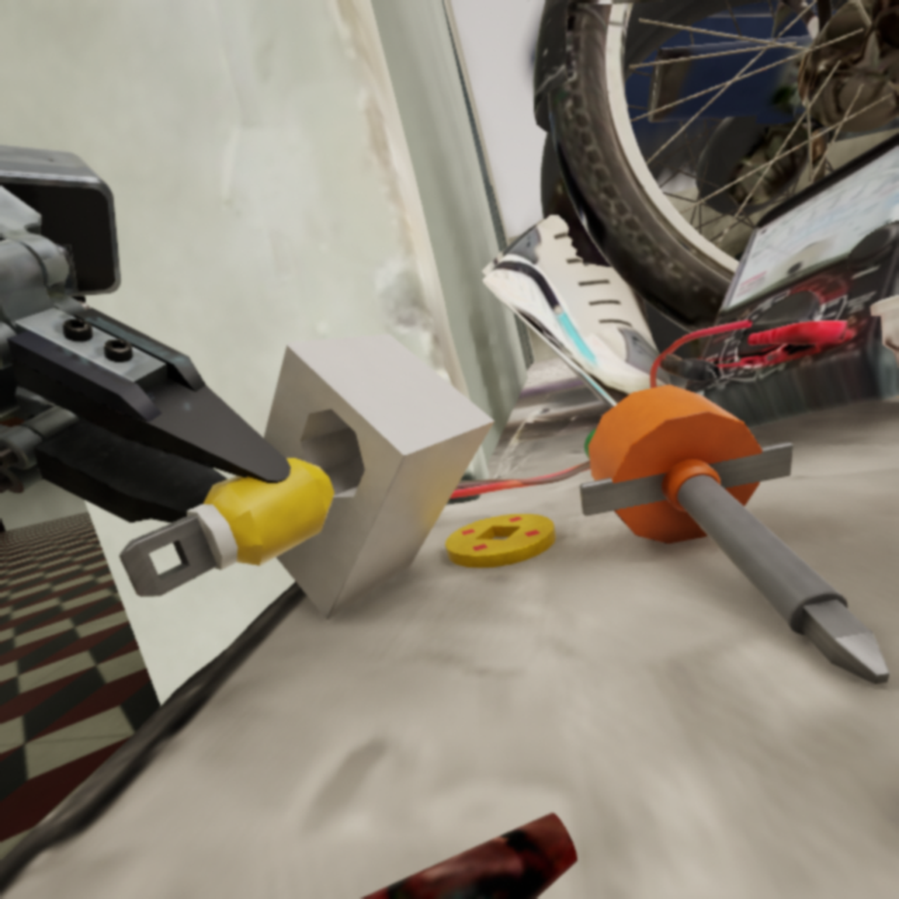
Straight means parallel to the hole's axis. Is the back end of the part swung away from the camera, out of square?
Yes
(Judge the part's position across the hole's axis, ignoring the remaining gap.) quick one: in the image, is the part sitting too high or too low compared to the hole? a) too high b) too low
b
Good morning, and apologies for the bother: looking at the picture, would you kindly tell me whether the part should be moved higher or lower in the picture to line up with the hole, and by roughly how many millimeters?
Higher, by 7 mm
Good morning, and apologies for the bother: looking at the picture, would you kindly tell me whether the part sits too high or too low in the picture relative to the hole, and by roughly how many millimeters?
Too low, by 7 mm
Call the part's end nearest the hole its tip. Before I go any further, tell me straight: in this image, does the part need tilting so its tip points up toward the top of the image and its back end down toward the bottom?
No
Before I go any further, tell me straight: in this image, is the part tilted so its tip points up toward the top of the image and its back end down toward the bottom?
Yes
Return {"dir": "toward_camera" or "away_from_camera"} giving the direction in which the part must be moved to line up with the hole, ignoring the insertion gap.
{"dir": "away_from_camera"}
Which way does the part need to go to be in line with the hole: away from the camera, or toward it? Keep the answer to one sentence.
It needs to go away from the camera.
